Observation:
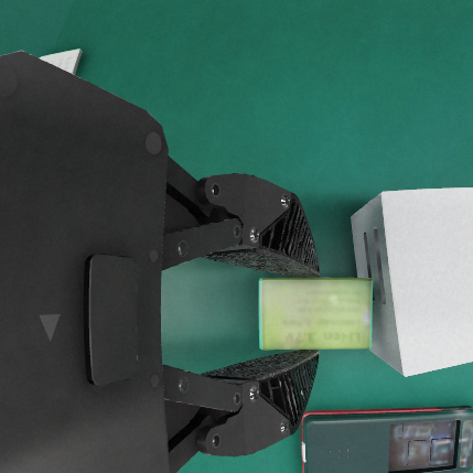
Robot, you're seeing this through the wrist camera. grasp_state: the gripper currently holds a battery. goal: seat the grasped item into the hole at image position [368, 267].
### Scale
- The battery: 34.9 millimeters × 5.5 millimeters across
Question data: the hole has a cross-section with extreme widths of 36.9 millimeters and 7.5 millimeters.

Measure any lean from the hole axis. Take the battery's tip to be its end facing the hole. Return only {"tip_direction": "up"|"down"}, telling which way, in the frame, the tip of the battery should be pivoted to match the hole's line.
{"tip_direction": "up"}
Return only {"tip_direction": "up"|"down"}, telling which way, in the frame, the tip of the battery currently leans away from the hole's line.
{"tip_direction": "down"}
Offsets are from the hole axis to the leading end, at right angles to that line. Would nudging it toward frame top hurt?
No
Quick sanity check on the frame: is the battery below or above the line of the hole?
Below
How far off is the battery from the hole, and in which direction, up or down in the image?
24 mm down
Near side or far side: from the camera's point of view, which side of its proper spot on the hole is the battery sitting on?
Near side
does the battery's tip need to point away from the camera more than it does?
yes
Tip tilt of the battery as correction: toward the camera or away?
As correction, the tip should be tilted 7° away from the camera.
